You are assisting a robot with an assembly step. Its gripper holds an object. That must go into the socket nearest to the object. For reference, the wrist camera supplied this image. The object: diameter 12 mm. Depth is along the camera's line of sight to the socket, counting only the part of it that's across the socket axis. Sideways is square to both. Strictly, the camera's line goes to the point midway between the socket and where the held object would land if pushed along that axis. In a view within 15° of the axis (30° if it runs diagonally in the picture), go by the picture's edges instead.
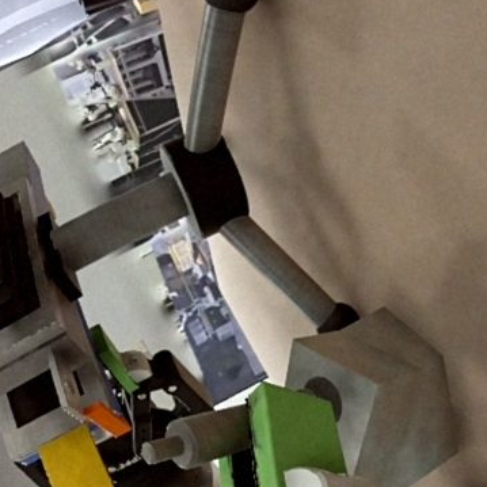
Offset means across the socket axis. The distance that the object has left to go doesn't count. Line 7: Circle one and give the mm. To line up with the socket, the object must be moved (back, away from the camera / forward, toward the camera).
Back, away from the camera, 3 mm
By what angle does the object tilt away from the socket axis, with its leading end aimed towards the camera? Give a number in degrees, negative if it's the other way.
-9
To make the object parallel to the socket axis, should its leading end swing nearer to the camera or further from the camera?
Nearer
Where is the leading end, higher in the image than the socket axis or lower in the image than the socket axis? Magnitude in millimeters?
0 mm
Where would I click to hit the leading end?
[323, 401]
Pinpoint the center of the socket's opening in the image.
[321, 402]
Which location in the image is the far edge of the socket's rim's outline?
[304, 408]
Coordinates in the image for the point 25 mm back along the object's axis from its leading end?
[274, 417]
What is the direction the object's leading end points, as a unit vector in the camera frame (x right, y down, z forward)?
[0.60, -0.02, 0.80]
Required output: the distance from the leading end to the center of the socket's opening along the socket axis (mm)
2
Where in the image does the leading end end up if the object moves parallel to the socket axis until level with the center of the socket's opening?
[327, 400]
